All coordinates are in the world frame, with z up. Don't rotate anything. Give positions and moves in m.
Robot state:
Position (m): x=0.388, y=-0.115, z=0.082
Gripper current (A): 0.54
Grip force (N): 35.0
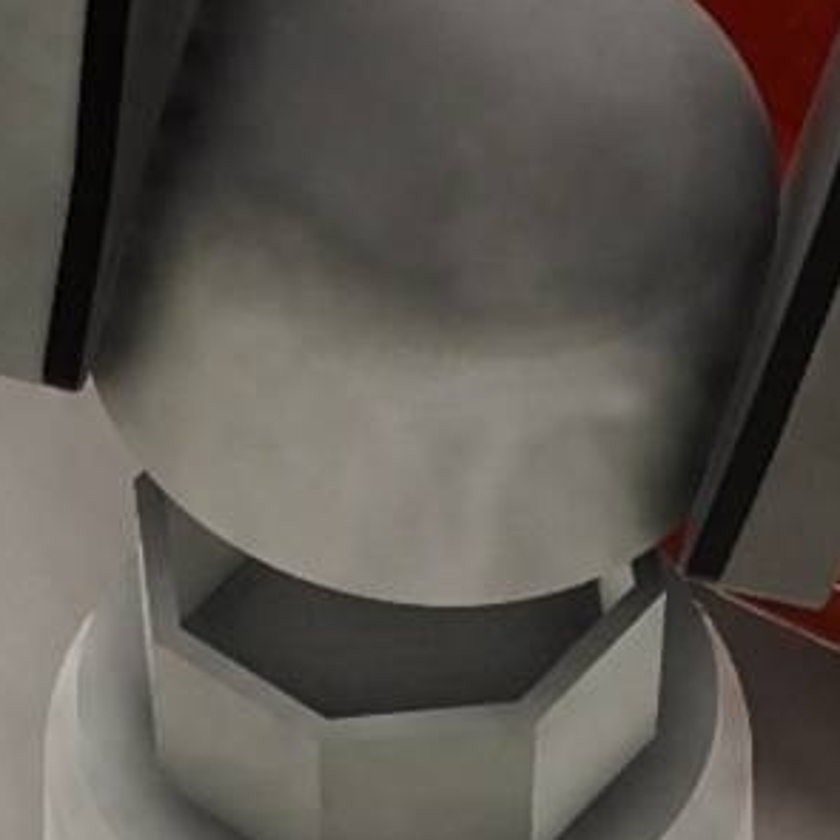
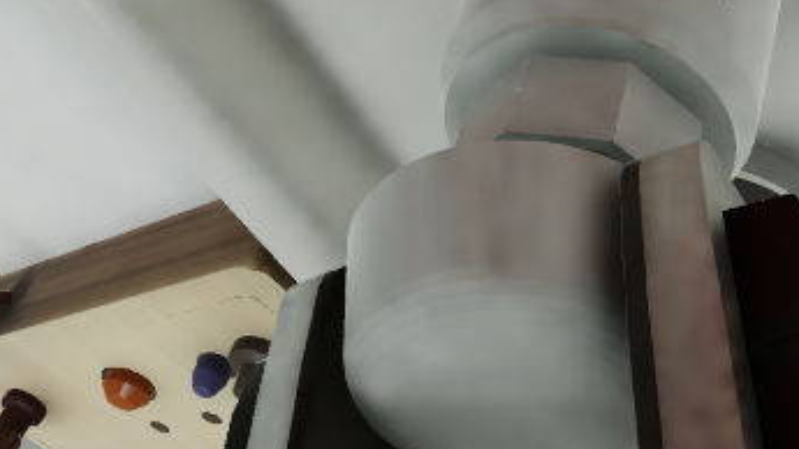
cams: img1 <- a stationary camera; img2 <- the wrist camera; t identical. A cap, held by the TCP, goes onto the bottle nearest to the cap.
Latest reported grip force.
35.0 N

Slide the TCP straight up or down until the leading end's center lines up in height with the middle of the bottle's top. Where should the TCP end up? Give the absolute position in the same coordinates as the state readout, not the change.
x=0.388, y=-0.115, z=0.072

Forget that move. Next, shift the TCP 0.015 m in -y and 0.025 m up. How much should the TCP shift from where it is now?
x=0.000, y=-0.015, z=0.025
